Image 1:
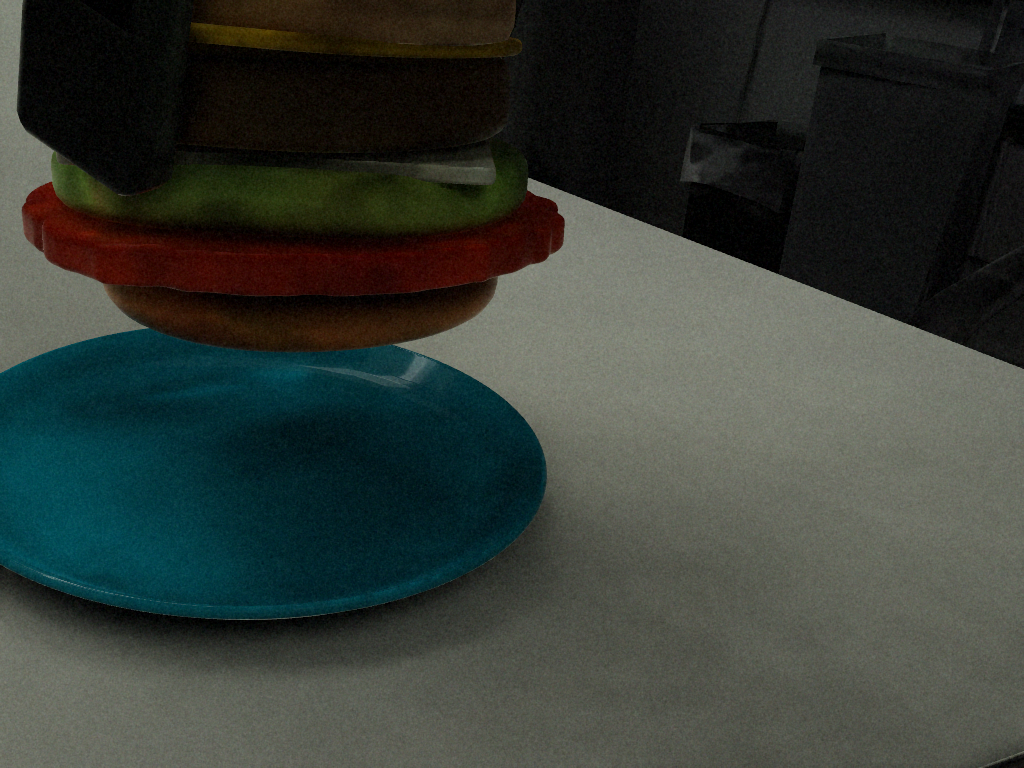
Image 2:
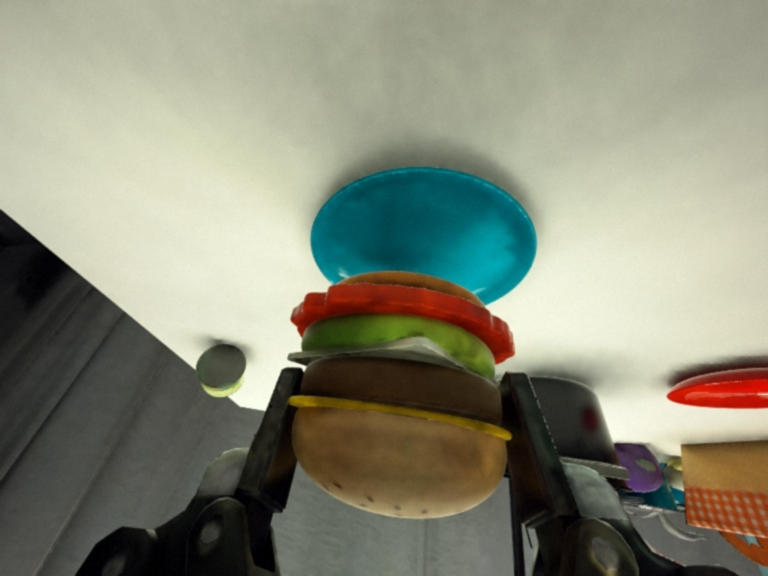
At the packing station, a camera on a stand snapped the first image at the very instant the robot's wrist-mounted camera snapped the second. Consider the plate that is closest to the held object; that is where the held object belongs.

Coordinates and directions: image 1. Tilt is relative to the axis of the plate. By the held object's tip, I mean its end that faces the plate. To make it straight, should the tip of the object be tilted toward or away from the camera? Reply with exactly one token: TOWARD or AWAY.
AWAY
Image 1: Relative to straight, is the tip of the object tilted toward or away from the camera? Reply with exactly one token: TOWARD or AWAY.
TOWARD
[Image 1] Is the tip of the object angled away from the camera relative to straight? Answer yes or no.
no
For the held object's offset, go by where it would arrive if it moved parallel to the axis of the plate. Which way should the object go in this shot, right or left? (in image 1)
It should go left.
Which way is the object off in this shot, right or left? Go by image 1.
It's off to the right.
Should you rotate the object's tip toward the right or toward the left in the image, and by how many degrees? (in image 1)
Toward the left, 4°
